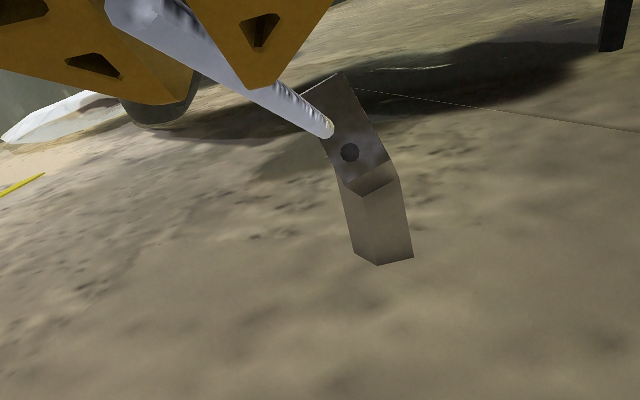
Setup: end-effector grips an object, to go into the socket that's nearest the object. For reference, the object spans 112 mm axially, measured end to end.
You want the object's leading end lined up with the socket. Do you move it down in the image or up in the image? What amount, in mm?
Down, 2.2 mm
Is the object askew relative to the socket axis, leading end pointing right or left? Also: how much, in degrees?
Left, 0.3°
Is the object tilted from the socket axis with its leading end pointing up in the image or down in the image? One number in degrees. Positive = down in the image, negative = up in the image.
-4.5
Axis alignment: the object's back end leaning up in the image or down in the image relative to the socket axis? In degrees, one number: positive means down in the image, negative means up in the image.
4.5
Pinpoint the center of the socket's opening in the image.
x=349, y=152
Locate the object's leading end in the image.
x=324, y=128
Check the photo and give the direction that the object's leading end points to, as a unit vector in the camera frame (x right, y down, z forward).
[0.18, -0.01, 0.98]
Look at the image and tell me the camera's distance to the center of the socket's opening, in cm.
19.7 cm
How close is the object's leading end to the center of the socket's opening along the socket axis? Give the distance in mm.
Hard to tell when looking along the axis: about 19 to 40 mm. A look from the side would settle it.
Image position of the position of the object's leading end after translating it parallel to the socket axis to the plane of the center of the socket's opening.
x=341, y=146
